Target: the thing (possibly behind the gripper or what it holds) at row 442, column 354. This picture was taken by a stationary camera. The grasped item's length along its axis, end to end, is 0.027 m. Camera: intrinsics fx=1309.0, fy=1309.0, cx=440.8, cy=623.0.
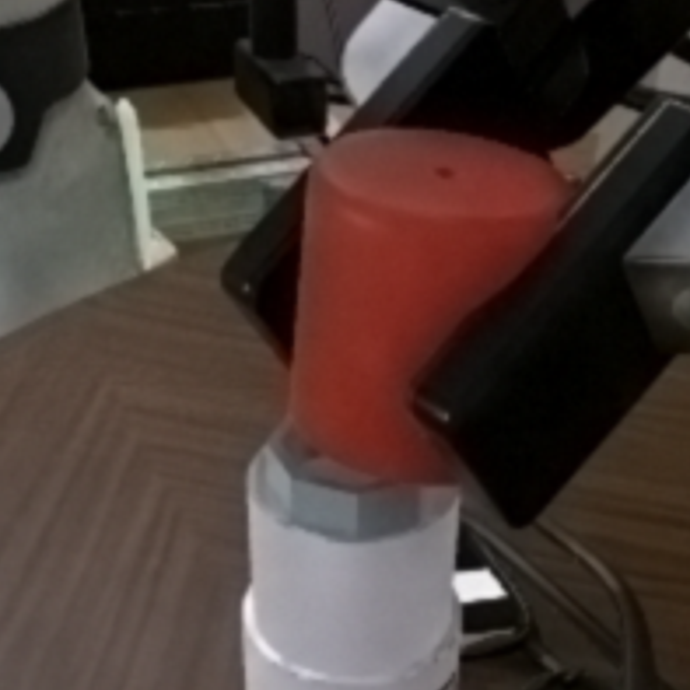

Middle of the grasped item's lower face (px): (414, 419)
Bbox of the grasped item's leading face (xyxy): [289, 359, 536, 487]
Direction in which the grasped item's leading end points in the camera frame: [-0.14, 0.78, 0.61]
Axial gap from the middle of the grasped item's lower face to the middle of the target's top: 3.4 mm
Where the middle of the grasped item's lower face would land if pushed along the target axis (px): (412, 445)

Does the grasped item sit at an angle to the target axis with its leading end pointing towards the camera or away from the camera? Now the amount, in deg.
Towards, 3°

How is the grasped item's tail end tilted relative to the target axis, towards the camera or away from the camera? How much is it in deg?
Away, 3°

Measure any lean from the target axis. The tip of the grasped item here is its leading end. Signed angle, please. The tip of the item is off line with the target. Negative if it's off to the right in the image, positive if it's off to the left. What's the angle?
5°
